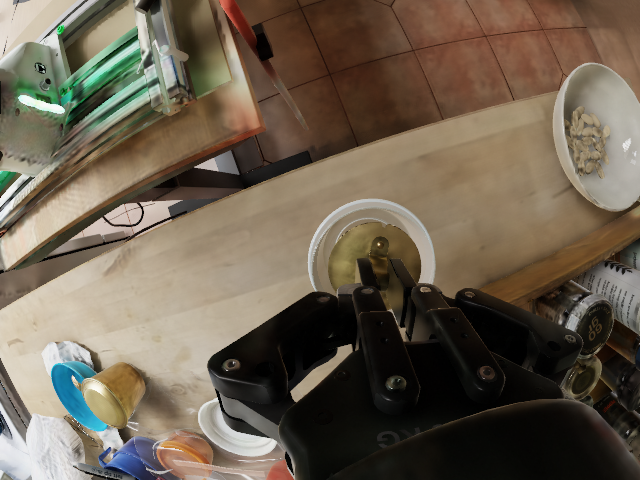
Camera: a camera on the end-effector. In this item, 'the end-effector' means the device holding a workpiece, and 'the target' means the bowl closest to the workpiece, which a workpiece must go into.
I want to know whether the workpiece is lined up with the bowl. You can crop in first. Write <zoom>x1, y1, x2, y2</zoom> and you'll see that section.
<zoom>220, 110, 450, 340</zoom>
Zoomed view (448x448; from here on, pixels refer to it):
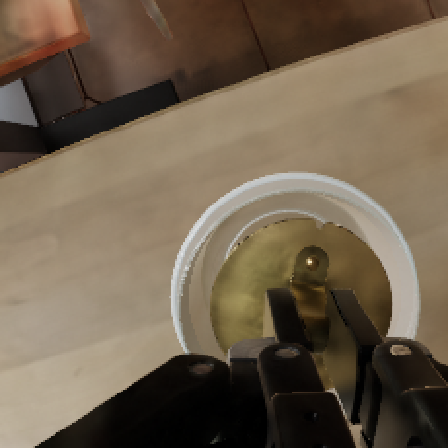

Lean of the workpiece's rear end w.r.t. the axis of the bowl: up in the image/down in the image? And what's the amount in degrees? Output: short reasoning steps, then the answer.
Leading end at [301, 308]
20 mm back along its center line: [306, 326]
If it were straight, that would be at [307, 325]
The difference has a component of 1.6 px down in the image
At about 3.28 px/mm, that's 1.6 / 3.28 = 0.5 mm
Its rear end leans asin(0.5 / 20) = 1° that way, so its leading end points up in the image
So: down, 1 degree

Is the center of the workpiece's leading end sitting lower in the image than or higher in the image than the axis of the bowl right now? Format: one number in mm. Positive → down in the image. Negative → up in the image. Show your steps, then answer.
Leading end at [301, 308], bowl at [300, 312]
Gap along the axis ≈ 12.3 mm
Pushed straight in, it lands at [298, 300]
Its miss has a component of 12.2 px up in the image
Scale that way ≈ 2.8 px/mm
Offset = 12.2 / 2.8 = 4.4 mm
So: -4.4

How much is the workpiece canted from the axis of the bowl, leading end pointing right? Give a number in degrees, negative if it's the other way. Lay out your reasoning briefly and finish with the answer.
Leading end at [301, 308]
20 mm back along its center line: [306, 326]
If it were straight, that would be at [307, 325]
The difference has a component of 1.5 px left
At about 3.37 px/mm, that's 1.5 / 3.37 = 0.4 mm
Its rear end leans asin(0.4 / 20) = 1° that way, so its leading end points right
So: 1
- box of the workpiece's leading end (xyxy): [210, 218, 391, 392]
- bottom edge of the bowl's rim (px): [295, 422]
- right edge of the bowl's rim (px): [416, 312]
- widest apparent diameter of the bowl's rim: 238 px
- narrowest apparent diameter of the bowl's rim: 228 px
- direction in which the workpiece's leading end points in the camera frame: [0.11, -0.18, 0.98]
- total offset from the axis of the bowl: 4.4 mm
